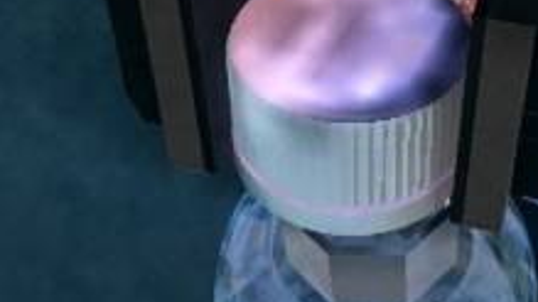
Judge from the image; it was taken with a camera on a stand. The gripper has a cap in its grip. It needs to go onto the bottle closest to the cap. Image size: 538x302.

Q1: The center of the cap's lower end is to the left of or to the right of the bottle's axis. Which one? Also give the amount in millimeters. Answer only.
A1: left, 2.1 mm

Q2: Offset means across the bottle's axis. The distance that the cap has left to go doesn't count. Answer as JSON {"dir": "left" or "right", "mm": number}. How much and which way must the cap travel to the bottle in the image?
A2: {"dir": "right", "mm": 2.1}

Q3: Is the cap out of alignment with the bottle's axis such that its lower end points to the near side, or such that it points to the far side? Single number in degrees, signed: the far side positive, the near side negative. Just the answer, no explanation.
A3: -10

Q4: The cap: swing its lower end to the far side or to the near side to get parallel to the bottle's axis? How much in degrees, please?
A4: far side, 10°

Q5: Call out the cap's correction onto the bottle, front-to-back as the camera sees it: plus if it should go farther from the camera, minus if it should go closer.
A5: -2.6 mm

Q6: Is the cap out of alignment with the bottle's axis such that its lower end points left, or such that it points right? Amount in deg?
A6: left, 3°

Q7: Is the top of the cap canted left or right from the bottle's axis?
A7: right
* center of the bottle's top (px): (368, 173)
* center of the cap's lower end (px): (351, 143)
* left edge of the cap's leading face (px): (234, 147)
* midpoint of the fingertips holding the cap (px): (351, 120)
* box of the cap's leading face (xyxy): [234, 65, 468, 236]
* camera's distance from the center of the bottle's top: 14.6 cm
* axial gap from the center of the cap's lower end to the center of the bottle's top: 3.7 mm
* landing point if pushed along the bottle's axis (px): (352, 158)
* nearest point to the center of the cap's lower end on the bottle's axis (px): (367, 159)
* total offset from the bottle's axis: 3.4 mm
